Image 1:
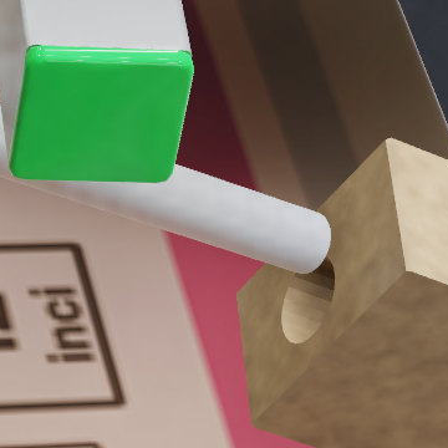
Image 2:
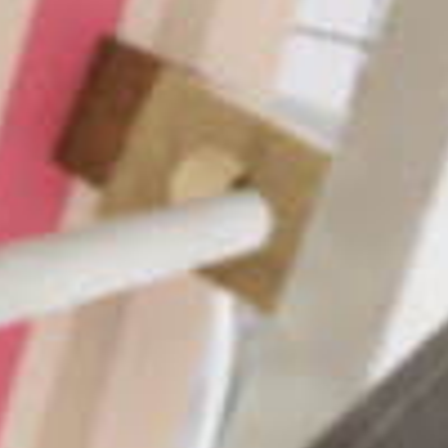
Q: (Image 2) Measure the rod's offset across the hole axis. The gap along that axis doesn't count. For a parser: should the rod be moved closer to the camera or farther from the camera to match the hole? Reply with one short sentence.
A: It should be moved farther from the camera.
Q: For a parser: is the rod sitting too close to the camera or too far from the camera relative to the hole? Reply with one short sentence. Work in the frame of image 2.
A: It is too close to the camera.
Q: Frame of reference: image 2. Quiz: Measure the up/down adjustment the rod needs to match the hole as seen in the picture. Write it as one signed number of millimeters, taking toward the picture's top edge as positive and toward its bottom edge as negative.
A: +2 mm
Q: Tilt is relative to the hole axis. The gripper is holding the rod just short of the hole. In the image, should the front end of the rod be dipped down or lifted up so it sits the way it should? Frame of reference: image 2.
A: down
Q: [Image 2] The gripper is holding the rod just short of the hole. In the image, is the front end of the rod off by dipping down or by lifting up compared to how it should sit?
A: up
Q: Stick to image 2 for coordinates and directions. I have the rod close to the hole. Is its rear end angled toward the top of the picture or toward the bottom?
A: Bottom
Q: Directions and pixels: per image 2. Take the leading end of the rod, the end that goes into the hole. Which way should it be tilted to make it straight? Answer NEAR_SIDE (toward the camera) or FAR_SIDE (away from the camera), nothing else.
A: NEAR_SIDE
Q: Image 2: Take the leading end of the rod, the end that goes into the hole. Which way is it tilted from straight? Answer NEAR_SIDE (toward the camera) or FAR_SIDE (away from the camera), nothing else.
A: FAR_SIDE
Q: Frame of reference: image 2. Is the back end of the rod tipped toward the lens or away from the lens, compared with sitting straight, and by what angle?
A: Toward the lens, 6°
